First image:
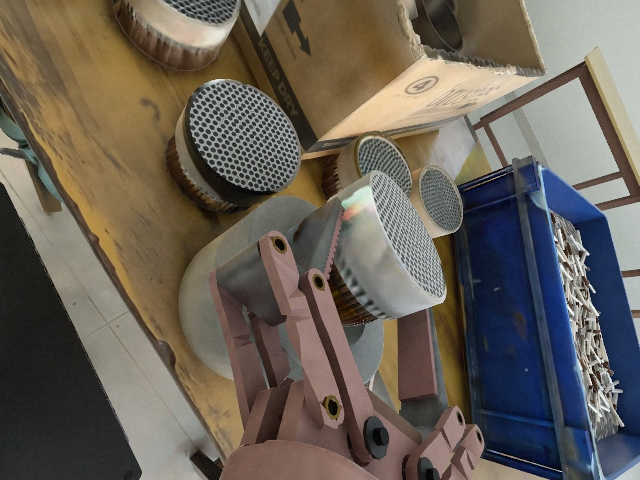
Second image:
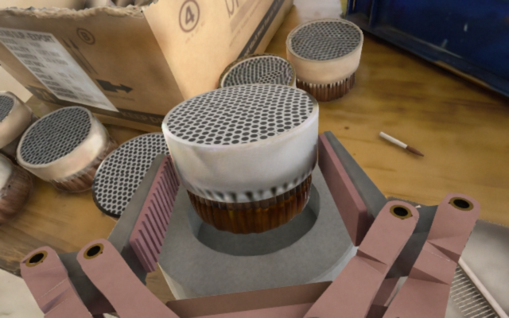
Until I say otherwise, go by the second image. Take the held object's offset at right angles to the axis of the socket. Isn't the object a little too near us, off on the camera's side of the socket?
No
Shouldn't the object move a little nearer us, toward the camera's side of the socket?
Yes
